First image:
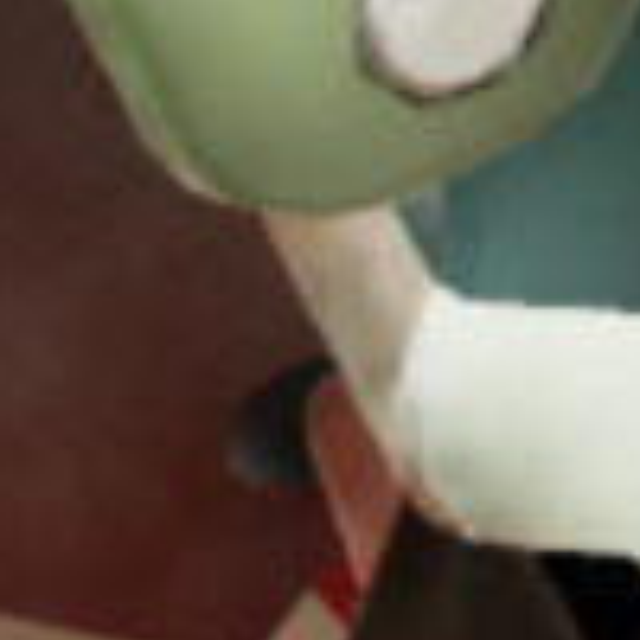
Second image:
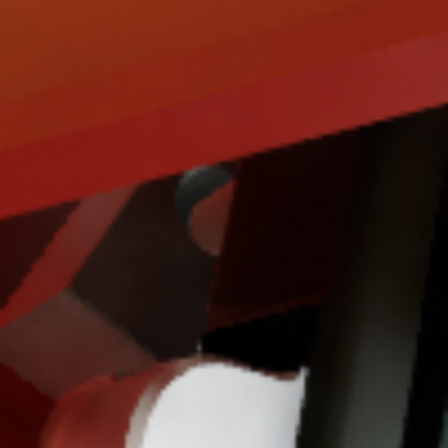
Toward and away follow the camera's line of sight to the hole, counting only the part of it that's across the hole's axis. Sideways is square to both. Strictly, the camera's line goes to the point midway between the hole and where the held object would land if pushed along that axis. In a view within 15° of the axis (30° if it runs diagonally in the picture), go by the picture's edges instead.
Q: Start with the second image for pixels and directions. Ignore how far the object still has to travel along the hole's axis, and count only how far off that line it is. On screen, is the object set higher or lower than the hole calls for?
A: lower

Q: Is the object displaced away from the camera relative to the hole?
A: No

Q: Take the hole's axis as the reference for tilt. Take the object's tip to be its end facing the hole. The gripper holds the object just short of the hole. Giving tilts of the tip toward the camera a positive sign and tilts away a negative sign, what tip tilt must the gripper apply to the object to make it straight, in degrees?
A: -11°

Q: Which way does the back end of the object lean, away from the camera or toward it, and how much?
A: Away from the camera, 11 degrees.

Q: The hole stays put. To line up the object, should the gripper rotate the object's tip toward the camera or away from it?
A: Rotate the tip 11° away from the camera.
